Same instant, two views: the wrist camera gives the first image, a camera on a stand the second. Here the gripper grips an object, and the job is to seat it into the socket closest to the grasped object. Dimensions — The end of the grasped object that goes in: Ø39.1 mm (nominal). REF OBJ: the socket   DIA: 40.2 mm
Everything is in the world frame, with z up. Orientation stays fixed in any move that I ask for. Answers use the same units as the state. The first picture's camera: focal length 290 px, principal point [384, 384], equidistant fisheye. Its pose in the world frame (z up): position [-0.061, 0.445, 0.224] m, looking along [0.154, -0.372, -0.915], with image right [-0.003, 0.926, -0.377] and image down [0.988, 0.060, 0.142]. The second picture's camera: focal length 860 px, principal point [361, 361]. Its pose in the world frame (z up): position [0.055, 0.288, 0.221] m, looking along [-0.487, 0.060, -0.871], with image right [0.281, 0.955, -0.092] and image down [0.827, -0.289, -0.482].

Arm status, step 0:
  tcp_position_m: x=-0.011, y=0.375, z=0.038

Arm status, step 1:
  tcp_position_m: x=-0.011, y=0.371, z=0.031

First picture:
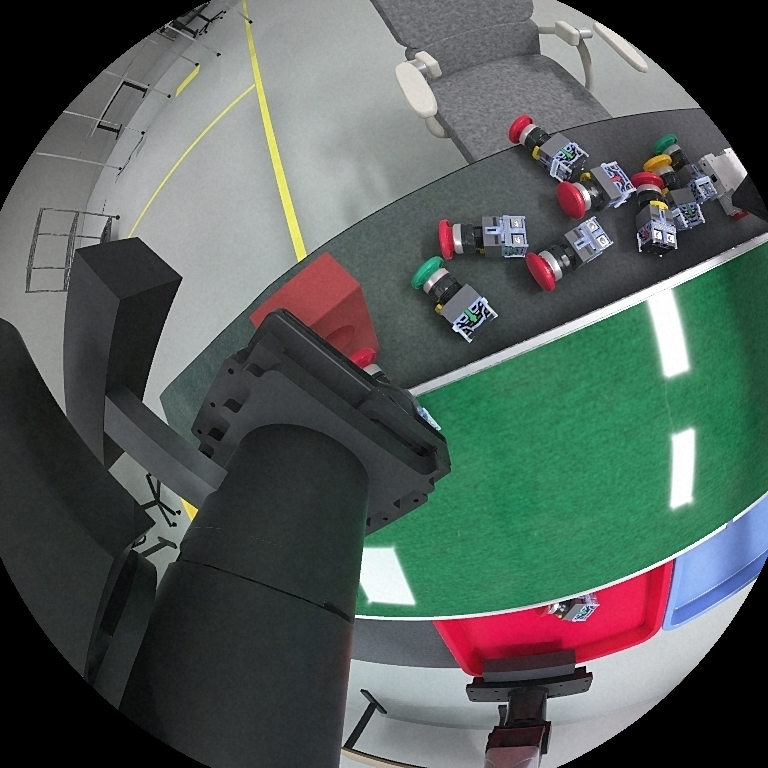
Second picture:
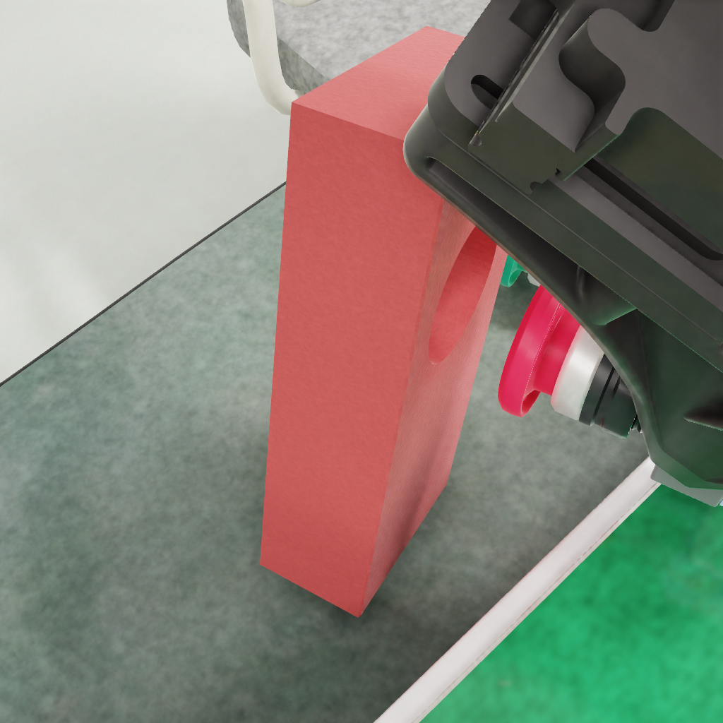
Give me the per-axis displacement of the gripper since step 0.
x=0.000, y=-0.004, z=-0.007
